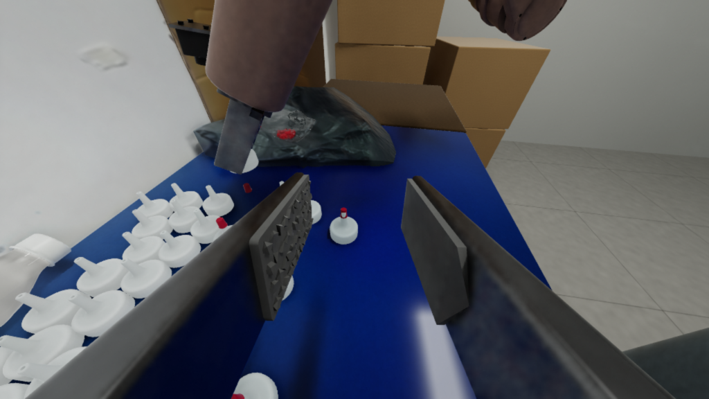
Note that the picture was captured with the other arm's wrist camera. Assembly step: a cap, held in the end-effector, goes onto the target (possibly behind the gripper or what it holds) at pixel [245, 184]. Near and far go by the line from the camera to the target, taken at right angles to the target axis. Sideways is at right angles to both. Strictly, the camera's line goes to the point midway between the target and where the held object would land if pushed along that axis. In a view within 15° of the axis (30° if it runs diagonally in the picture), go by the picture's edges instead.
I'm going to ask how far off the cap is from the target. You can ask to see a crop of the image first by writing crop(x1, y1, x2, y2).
crop(200, 110, 300, 210)
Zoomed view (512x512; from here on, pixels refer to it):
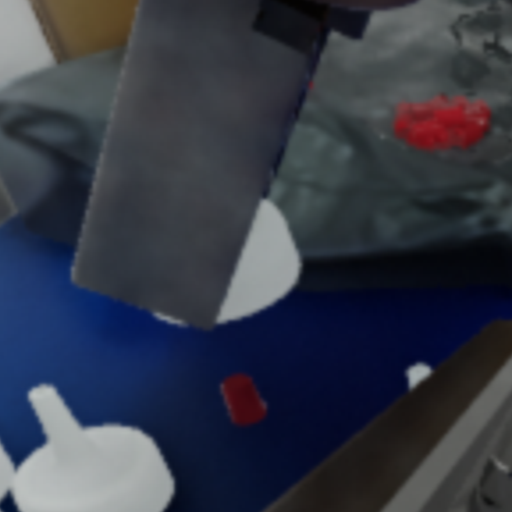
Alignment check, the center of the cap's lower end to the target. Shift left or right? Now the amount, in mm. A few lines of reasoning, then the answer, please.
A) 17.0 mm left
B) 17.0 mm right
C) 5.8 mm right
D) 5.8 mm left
Leading end at [224, 280], target at [235, 382]
Gap along the axis ≈ 26.1 mm
Pushed straight on, it lands at [260, 372]
Its miss has a component of 26.7 px right
Scale that way ≈ 4.58 px/mm
Offset = 26.7 / 4.58 = 5.8 mm
Answer: D
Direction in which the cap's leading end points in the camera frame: [0.00, 0.71, 0.70]
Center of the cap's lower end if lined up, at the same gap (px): [196, 289]
